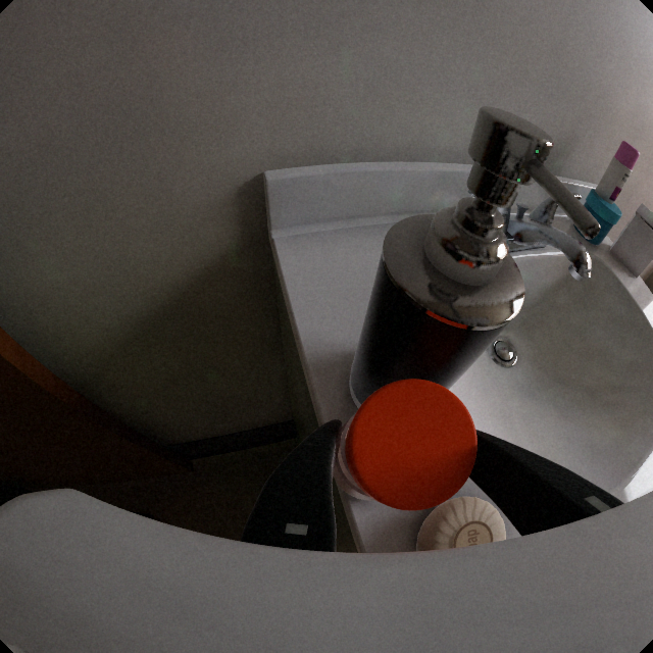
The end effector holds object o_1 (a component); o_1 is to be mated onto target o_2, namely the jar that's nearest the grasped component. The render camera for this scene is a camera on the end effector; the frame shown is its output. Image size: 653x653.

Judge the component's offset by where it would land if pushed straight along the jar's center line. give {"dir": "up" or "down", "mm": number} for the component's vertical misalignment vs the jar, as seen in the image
{"dir": "down", "mm": 6.1}
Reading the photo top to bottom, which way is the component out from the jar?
Toward the bottom
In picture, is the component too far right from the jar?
Yes
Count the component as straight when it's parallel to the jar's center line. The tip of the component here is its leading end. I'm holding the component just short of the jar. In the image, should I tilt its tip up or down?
Down
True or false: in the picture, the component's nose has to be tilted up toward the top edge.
False
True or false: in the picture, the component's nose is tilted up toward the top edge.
True
